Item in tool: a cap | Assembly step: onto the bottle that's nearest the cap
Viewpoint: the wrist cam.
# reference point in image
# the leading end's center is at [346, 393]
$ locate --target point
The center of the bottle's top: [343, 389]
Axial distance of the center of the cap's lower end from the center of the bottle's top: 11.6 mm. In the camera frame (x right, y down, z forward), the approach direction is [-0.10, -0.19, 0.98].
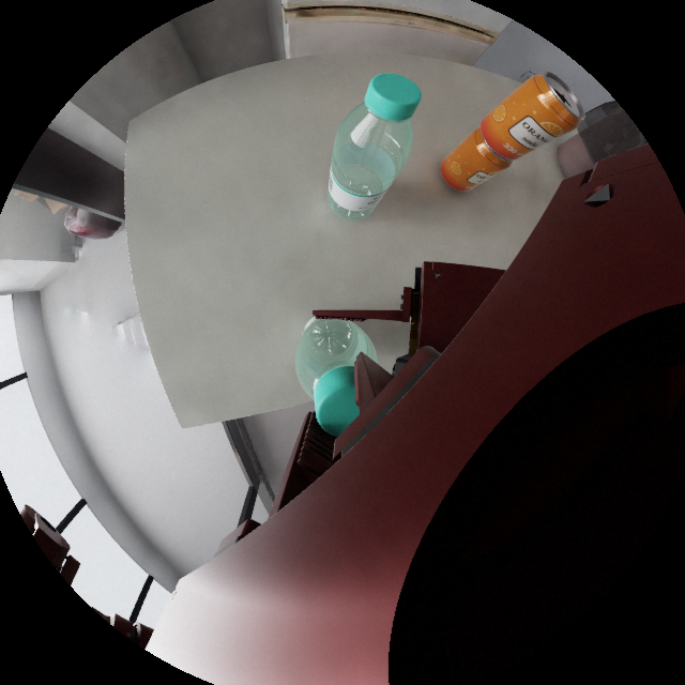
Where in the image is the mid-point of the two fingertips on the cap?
[348, 399]

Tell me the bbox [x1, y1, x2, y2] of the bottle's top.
[313, 360, 372, 415]

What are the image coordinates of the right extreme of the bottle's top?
[372, 381]

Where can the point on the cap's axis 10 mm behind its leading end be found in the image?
[349, 405]

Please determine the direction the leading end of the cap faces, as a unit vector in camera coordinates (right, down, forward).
[-0.12, -0.37, 0.92]

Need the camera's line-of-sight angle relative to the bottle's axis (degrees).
22

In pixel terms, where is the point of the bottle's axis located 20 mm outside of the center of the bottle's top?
[347, 404]

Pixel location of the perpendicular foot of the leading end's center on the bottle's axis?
[345, 397]

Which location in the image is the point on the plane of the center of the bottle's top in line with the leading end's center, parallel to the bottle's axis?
[343, 386]

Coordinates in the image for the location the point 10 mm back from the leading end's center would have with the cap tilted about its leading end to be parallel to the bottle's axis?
[348, 401]

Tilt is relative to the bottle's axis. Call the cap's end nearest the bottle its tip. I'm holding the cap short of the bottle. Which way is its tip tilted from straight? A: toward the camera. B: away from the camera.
A

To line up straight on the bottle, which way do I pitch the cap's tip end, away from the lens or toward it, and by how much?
Away from the lens, 11°

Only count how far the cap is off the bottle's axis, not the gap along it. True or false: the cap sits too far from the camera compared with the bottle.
False

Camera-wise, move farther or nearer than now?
Farther

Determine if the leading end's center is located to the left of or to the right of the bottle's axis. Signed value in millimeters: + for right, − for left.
0.8
